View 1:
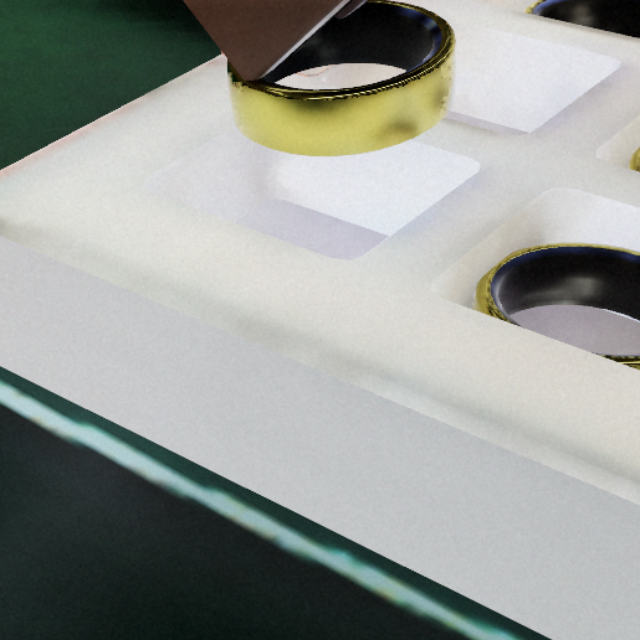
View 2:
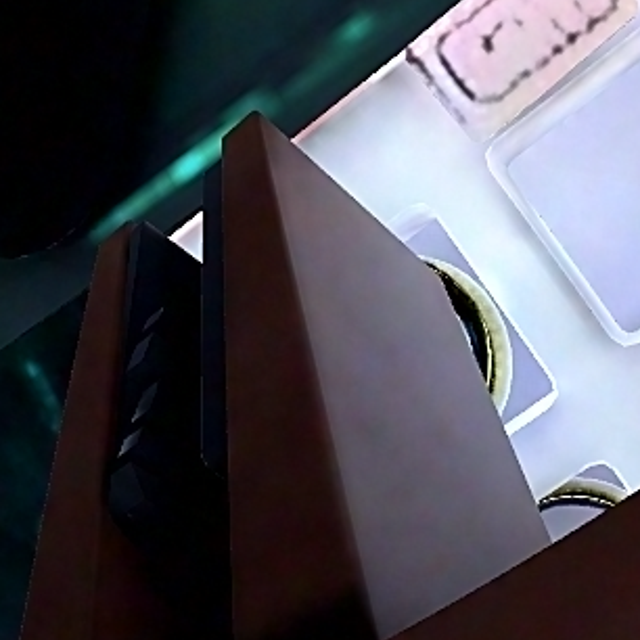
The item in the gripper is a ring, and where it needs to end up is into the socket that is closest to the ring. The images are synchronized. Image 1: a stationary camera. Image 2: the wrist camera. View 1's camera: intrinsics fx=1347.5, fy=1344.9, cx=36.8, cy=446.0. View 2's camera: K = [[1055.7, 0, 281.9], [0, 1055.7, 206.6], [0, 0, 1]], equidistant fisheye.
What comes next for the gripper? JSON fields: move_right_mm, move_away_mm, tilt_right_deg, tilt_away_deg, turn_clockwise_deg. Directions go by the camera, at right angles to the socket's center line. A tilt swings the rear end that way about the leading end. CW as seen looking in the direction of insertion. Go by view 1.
{"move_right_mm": -2.6, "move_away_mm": -1.8, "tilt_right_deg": 7, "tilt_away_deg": 3, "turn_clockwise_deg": 0}
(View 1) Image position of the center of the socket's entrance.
[310, 174]
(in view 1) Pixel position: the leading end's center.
[341, 106]
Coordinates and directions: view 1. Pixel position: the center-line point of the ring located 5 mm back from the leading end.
[339, 62]
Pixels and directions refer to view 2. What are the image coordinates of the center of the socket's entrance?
[396, 365]
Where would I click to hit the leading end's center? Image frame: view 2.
[407, 364]
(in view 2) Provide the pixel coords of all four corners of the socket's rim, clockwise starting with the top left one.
[241, 335], [422, 198], [562, 394], [368, 525]
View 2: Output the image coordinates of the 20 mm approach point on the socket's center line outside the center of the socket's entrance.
[346, 378]
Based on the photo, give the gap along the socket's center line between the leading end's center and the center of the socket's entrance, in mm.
7.3
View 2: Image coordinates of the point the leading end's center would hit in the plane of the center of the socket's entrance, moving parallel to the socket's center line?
[422, 359]
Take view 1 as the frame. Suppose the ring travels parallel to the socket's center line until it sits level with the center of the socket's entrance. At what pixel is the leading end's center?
[335, 168]
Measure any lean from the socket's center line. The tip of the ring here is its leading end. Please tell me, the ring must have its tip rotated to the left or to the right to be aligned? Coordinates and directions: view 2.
To the left.
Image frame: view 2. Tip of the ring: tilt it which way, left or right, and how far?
7° to the left
